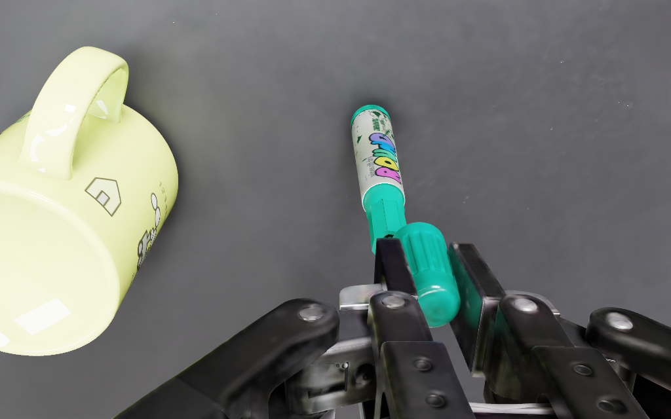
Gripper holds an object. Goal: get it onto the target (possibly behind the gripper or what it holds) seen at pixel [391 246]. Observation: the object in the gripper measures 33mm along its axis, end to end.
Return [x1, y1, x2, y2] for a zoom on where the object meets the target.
[330, 200, 520, 390]
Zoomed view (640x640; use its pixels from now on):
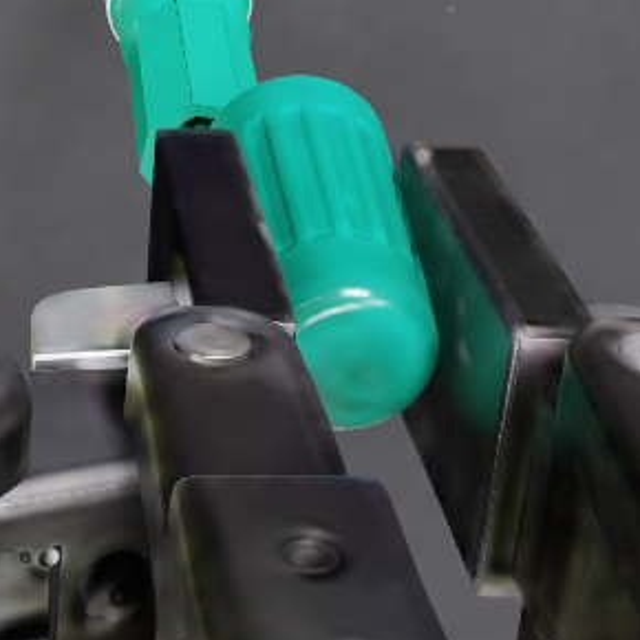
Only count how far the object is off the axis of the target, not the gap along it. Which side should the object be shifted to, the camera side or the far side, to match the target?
The far side, 3.5 mm.
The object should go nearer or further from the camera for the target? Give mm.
Further, 3.5 mm.
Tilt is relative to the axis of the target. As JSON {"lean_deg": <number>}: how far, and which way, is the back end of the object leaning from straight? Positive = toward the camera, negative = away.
{"lean_deg": 2.6}
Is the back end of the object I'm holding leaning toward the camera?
Yes.
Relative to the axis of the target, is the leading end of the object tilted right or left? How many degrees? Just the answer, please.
Left, 0.5°
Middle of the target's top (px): (204, 158)
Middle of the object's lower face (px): (291, 155)
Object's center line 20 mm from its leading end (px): (323, 276)
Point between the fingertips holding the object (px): (299, 245)
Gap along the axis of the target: 7.5 mm
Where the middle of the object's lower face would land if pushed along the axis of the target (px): (281, 113)
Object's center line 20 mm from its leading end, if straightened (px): (323, 285)
